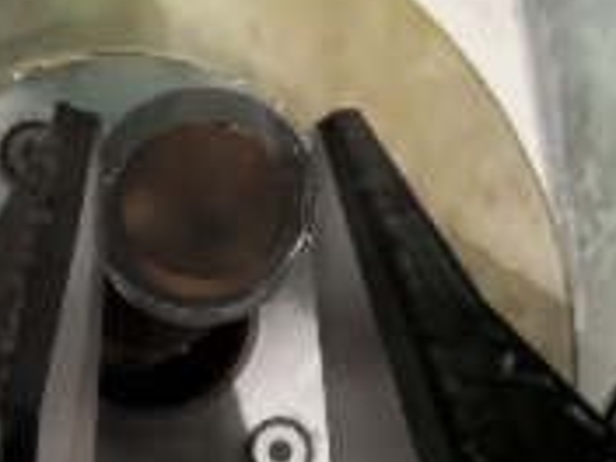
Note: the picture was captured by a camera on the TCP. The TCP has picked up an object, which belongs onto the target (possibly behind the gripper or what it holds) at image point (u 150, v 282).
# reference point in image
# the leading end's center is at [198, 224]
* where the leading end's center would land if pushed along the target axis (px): [185, 235]
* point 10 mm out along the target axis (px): [174, 265]
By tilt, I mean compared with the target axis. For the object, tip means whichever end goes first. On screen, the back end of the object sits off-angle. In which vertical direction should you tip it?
Up
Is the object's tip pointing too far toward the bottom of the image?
No
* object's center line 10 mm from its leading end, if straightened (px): [226, 202]
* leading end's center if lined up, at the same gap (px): [163, 273]
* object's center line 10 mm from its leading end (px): [201, 207]
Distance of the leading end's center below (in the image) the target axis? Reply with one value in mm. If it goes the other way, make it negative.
-6.3
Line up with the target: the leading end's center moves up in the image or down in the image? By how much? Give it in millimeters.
6.3 mm down
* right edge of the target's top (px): [224, 287]
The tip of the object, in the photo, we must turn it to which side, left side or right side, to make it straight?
left
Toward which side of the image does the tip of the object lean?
Right
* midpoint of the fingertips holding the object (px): [202, 104]
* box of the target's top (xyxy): [75, 209, 224, 356]
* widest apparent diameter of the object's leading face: 207 px
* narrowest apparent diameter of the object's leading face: 199 px
